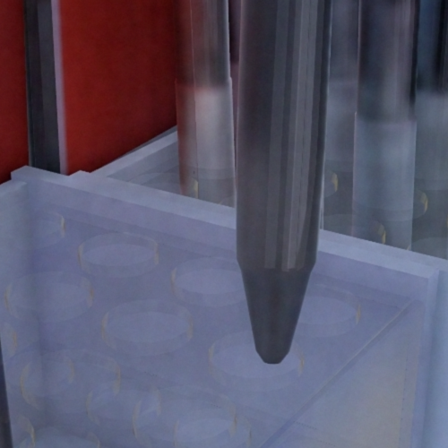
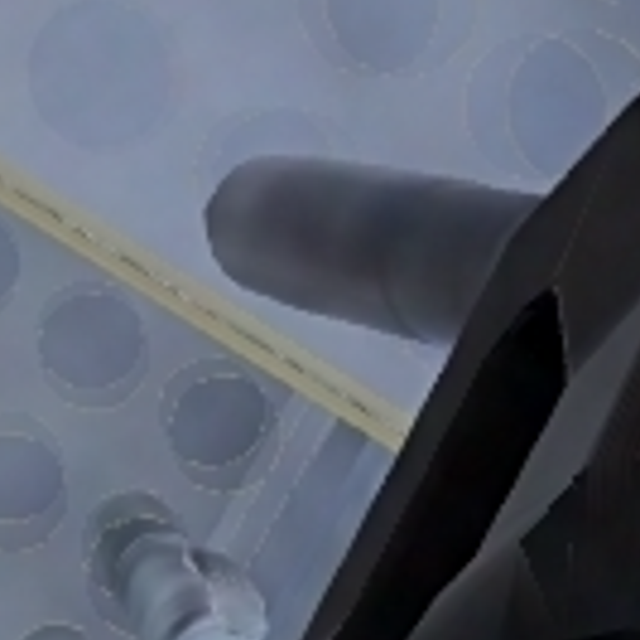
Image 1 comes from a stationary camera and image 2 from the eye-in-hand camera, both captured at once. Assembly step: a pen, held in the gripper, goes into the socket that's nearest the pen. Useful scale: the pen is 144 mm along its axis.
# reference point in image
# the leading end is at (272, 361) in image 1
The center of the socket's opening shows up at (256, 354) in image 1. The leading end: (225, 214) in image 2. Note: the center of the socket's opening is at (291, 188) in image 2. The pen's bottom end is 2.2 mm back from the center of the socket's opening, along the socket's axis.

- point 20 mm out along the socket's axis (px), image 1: (262, 215)
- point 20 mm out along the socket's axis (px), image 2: (307, 201)
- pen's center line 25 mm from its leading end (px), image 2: (313, 233)
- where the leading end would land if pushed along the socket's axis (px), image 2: (223, 213)
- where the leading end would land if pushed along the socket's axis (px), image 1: (271, 375)

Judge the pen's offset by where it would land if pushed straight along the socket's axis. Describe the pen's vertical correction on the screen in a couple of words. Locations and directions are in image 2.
Move it up

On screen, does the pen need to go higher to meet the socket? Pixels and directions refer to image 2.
Yes

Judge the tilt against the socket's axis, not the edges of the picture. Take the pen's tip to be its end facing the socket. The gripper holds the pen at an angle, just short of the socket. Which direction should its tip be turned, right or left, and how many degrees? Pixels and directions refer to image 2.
Right, 12.4 degrees

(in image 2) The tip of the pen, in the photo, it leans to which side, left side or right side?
left

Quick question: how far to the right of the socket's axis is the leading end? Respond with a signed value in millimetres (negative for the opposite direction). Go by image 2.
-5.4

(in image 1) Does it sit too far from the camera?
No.

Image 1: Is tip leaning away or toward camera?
toward

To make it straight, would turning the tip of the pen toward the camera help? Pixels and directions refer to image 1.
No
